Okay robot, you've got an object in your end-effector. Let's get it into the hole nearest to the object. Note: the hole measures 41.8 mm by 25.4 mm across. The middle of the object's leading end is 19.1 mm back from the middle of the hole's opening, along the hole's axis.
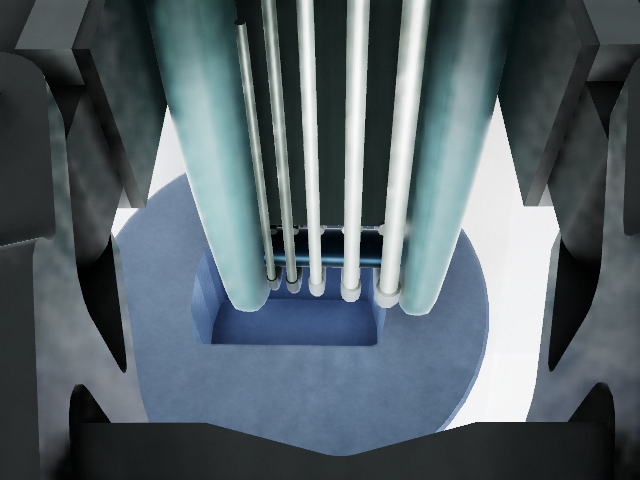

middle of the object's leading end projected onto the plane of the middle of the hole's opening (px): (332,333)
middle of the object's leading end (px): (333,288)
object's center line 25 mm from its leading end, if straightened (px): (334,209)
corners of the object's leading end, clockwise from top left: (244,263), (424,267), (428,315), (237,310)
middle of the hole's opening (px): (289,291)
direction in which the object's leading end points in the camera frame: [0.02, 0.67, 0.74]

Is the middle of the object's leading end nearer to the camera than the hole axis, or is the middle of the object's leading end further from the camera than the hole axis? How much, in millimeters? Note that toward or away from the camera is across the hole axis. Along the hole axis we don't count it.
11 mm nearer
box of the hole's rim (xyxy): [185, 241, 387, 346]

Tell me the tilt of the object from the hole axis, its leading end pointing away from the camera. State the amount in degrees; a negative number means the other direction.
-9

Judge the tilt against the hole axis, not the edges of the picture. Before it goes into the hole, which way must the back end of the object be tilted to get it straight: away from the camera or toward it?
The back end must be tilted 9° toward the camera.
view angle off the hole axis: 29°
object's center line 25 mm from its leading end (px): (332,191)
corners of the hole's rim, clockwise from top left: (200,241), (383,243), (387,346), (185,344)

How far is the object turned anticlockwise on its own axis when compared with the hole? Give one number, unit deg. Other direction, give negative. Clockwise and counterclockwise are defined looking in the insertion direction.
-1
